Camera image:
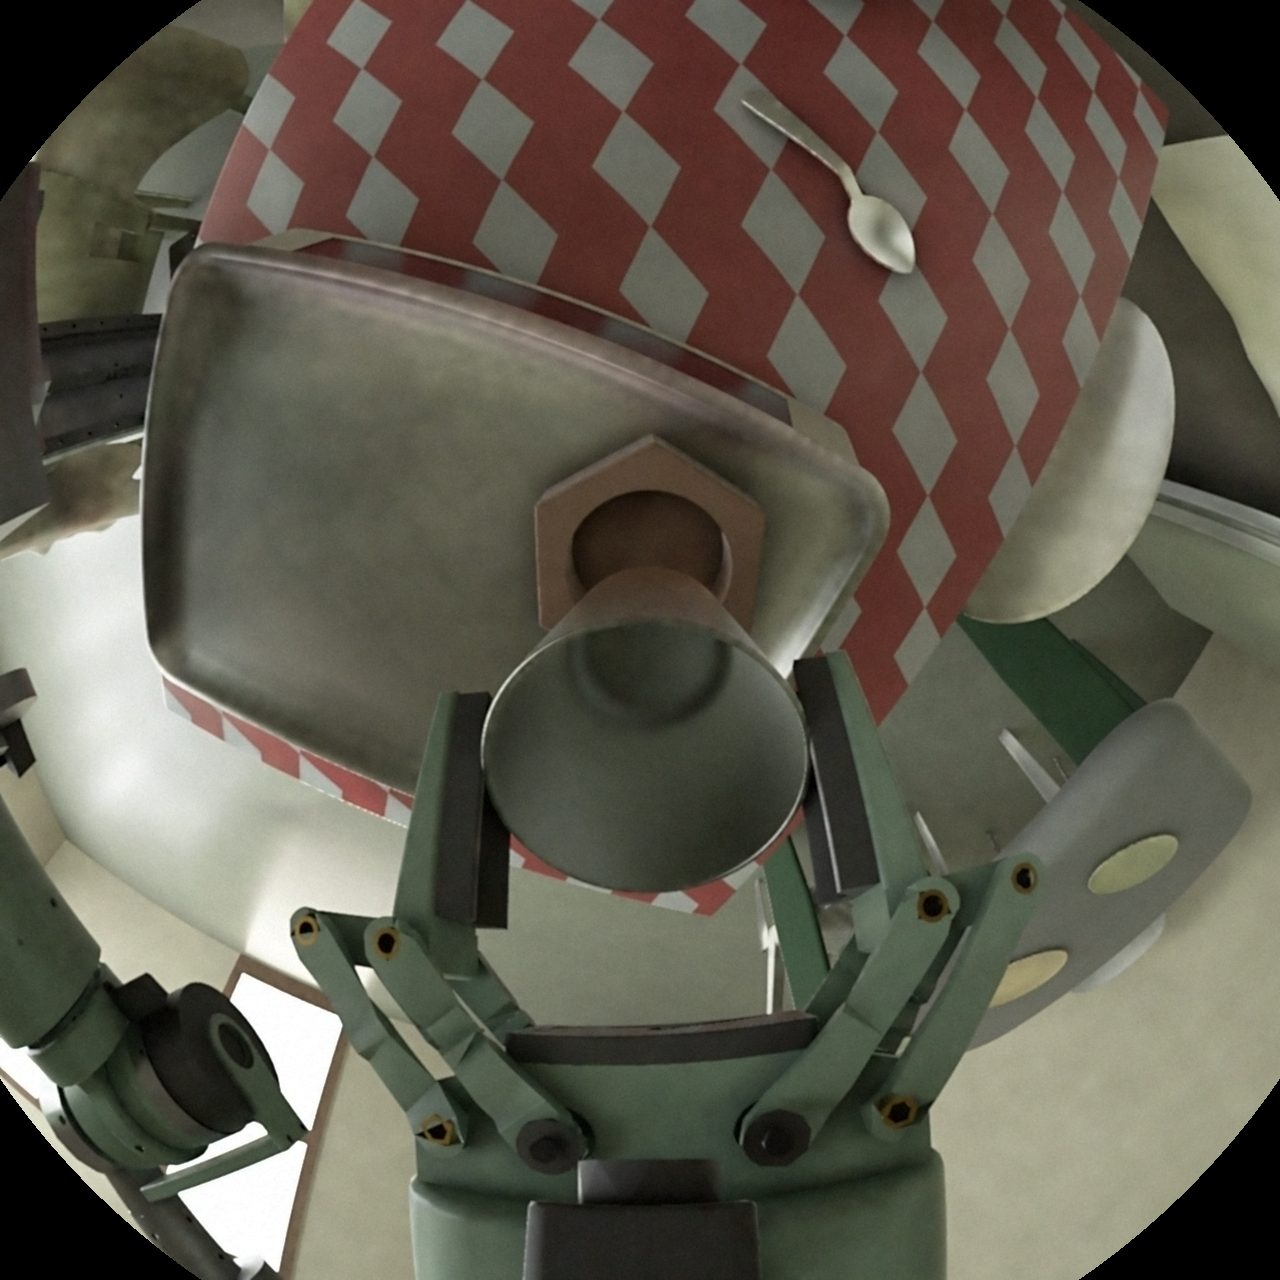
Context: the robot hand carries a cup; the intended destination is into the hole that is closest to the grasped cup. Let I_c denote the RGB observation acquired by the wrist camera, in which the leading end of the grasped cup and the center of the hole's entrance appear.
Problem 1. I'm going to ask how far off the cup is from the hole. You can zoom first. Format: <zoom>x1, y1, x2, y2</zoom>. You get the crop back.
<zoom>290, 290, 910, 910</zoom>
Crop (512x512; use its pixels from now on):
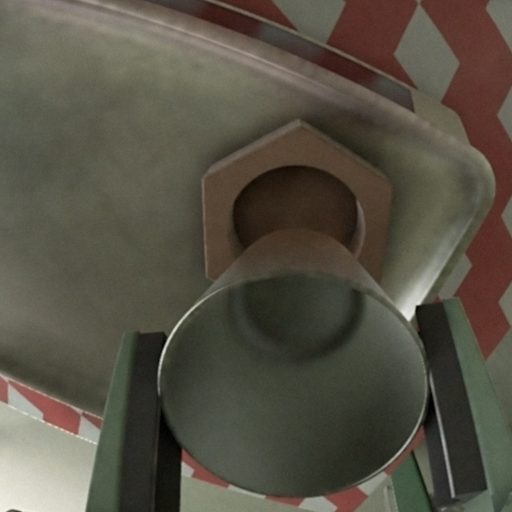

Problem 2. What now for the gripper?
Tilt the cup's back end 9° away from the viewer, pivoting on its leading end. Shift the cup 17 mm toward the viewer. Then guide it straight in.
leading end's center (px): [296, 295]
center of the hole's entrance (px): [296, 232]
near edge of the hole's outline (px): [293, 164]
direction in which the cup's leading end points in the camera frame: [0.03, -0.34, 0.94]
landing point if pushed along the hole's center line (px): [295, 267]
